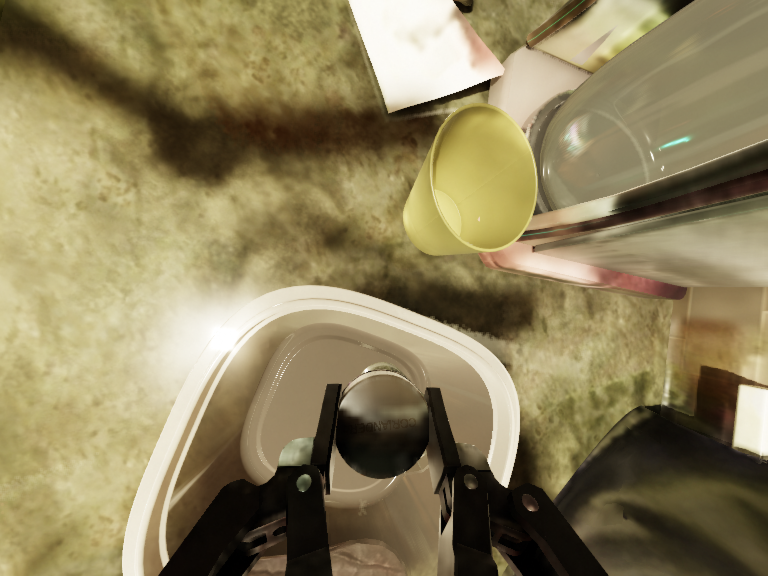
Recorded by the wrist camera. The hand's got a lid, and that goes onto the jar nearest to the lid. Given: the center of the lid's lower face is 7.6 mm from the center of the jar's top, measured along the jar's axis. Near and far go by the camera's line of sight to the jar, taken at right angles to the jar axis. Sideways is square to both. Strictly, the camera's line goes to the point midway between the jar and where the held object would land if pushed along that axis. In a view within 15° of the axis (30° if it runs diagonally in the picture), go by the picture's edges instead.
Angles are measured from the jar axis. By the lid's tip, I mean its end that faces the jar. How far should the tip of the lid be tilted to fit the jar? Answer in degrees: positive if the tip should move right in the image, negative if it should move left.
-3°

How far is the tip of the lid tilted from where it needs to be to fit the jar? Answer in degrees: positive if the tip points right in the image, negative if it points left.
+3°

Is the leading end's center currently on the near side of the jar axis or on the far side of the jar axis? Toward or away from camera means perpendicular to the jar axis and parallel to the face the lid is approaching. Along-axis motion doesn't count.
Near side

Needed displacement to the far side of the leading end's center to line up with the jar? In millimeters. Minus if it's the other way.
25.0

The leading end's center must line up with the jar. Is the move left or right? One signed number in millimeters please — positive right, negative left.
8.6

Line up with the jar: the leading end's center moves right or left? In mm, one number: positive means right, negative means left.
8.6

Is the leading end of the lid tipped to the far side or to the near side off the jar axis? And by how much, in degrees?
Far side, 12°

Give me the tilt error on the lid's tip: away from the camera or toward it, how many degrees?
Away from the camera, 12°
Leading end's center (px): (380, 415)
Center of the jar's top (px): (412, 439)
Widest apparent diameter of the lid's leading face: 97 px
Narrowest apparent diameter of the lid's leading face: 90 px
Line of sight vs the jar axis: 34°
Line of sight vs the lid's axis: 16°
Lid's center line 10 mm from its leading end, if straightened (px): (385, 425)
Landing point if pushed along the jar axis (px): (377, 409)
